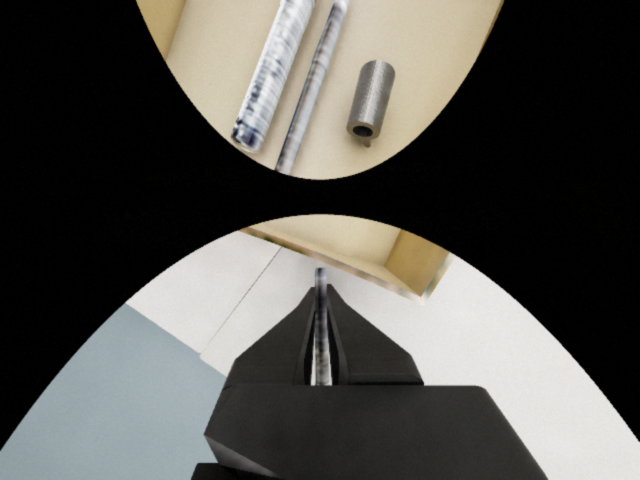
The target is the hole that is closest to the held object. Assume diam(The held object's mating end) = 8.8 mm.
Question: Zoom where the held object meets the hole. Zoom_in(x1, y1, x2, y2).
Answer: zoom_in(210, 60, 470, 320)
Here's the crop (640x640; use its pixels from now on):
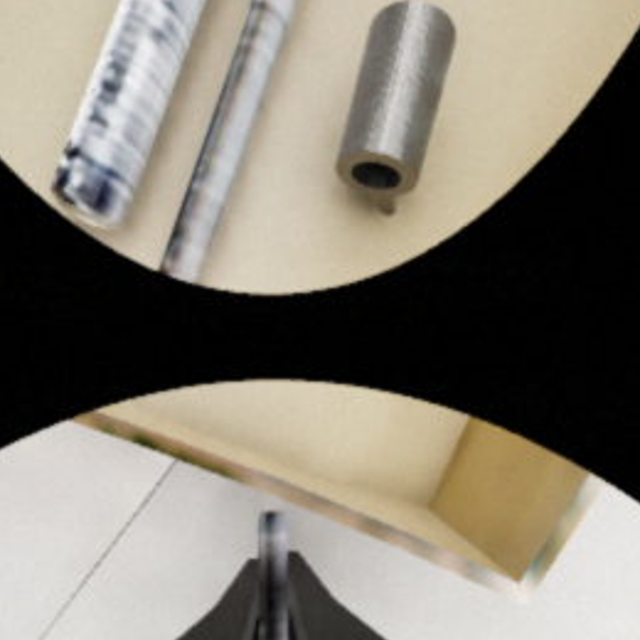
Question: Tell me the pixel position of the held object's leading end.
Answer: (271, 511)
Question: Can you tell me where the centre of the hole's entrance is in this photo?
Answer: (375, 176)
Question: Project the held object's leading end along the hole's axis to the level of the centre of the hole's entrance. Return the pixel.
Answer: (362, 157)
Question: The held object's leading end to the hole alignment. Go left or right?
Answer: Right
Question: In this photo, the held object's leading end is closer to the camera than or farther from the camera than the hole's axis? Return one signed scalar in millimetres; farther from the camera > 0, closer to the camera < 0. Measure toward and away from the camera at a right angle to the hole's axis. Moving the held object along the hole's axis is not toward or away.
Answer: -7.7
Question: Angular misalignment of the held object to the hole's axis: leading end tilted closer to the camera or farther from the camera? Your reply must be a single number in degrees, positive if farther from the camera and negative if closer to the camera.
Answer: 3
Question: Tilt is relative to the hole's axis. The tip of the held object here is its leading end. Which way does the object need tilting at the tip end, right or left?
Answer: Right
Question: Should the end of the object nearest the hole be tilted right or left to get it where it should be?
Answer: right
